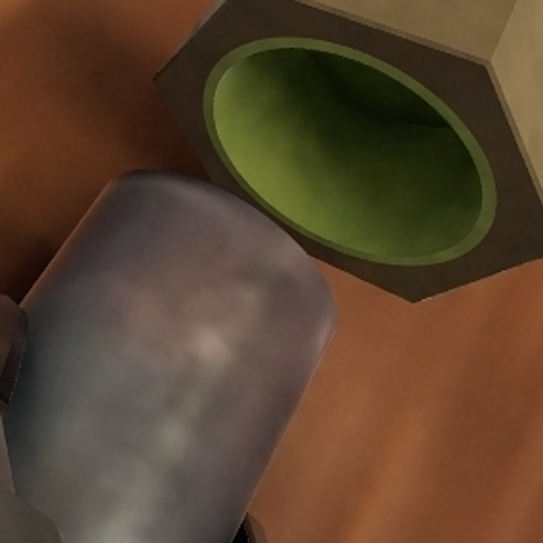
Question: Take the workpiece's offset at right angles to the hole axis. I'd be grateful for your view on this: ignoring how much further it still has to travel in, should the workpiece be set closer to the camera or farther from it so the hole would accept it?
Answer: closer

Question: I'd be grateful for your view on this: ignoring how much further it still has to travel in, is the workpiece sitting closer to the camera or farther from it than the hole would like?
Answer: farther

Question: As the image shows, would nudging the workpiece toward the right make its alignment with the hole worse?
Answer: No

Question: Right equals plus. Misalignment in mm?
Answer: -8.9 mm

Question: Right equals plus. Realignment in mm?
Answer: 8.9 mm
